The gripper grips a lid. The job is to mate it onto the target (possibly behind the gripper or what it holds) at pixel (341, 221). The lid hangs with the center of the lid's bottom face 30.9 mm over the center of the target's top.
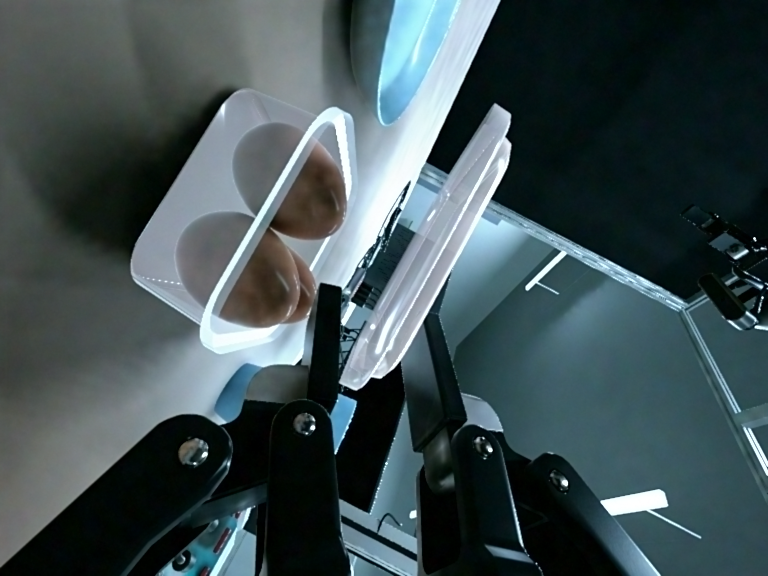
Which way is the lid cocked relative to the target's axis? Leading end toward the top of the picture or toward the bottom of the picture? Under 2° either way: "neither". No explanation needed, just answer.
neither

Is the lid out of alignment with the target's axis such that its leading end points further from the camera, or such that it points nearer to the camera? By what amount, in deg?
0.7° nearer

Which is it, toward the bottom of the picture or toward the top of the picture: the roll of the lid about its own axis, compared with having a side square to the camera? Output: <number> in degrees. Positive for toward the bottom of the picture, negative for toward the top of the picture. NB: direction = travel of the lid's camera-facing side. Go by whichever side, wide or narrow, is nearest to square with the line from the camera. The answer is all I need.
-8.0

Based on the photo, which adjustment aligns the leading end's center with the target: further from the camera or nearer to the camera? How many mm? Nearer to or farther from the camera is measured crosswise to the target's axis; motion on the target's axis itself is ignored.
2.0 mm further
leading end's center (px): x=405, y=255
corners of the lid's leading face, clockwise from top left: x=516, y=67, x=330, y=405, x=355, y=341, x=438, y=190
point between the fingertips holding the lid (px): x=372, y=321
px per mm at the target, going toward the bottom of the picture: 2.4
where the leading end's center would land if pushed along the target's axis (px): x=340, y=221
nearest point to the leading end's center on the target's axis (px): x=405, y=255
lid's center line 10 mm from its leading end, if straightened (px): x=426, y=266
